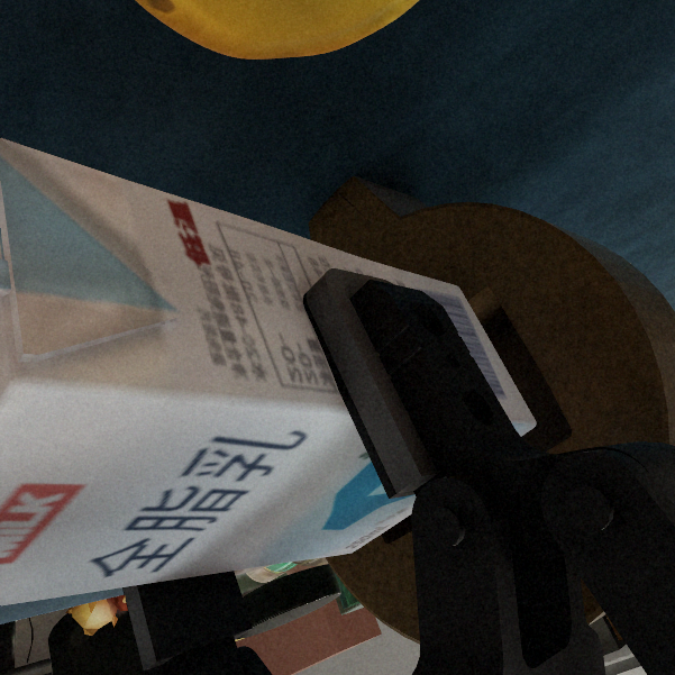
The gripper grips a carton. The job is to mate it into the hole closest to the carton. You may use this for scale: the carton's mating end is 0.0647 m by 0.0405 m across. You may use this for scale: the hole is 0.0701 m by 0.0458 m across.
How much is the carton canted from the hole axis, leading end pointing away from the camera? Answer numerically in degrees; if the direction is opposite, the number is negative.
-1
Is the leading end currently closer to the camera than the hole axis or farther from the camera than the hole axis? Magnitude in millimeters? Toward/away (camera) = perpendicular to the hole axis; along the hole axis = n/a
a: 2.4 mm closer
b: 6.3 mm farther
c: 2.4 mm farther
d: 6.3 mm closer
d
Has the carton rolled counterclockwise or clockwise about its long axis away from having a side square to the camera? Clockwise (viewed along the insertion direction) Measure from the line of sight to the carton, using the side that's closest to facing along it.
Counterclockwise
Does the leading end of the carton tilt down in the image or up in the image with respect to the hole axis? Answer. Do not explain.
Down
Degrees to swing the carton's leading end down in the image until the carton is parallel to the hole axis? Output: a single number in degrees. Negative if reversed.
-4
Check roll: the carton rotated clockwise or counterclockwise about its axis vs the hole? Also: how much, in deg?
Counterclockwise, 3 degrees
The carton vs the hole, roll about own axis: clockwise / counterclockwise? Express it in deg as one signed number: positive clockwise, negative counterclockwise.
-3
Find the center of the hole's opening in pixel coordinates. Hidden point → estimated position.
(434, 421)
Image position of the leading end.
(404, 423)
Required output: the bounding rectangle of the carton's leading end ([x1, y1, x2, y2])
[303, 284, 542, 555]
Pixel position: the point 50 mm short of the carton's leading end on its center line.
(245, 414)
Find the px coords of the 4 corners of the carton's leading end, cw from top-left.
(303, 420), (459, 284), (542, 428), (352, 555)
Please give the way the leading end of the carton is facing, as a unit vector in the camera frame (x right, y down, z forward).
[0.68, 0.15, 0.72]
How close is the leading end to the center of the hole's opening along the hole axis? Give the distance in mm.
22.0 mm
